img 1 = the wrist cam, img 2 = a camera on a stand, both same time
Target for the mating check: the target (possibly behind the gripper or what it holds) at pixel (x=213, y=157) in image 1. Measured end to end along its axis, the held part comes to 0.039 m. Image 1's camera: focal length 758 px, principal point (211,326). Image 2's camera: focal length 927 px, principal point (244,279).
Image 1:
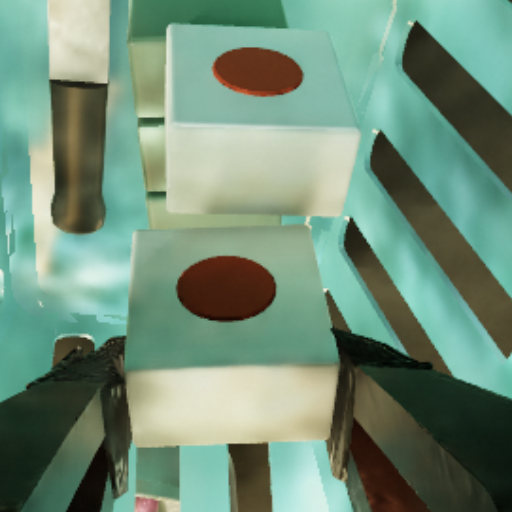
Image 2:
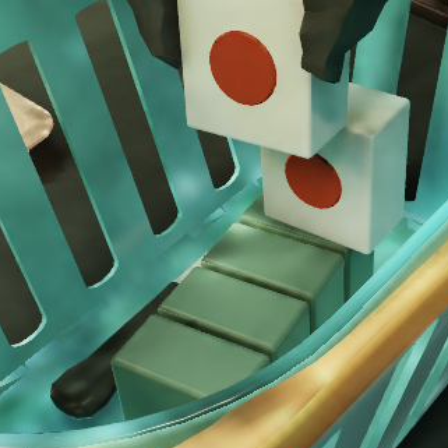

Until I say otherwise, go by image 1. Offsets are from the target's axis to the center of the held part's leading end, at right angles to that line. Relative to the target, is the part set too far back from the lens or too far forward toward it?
Too far forward toward the lens, 2.1 mm.

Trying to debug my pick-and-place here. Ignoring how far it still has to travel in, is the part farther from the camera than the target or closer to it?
Closer

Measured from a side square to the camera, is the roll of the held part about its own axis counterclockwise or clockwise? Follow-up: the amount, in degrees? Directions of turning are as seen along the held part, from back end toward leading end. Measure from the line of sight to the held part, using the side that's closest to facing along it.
Clockwise, 3°

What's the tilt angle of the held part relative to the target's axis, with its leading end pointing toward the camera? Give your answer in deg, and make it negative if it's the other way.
-4

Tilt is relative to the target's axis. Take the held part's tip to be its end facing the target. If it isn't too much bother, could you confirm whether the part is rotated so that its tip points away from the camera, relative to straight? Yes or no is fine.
Yes
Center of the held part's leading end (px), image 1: (221,264)
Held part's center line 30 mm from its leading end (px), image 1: (229,369)
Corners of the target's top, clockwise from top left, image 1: (136,126), (287,118), (284,186), (144,194)
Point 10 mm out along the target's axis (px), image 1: (215,182)
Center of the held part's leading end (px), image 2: (266,126)
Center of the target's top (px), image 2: (271,256)
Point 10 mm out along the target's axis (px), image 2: (269,228)
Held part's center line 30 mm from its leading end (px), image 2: (264,9)
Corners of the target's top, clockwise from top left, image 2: (233,219), (346,253), (313,297), (197,259)
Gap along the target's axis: 40.8 mm
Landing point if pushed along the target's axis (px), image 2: (274,251)
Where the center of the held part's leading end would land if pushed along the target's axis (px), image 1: (211,150)

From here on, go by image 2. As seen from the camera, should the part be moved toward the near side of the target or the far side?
near

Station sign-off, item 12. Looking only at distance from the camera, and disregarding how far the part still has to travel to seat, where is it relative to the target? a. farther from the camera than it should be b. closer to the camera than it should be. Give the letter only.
a
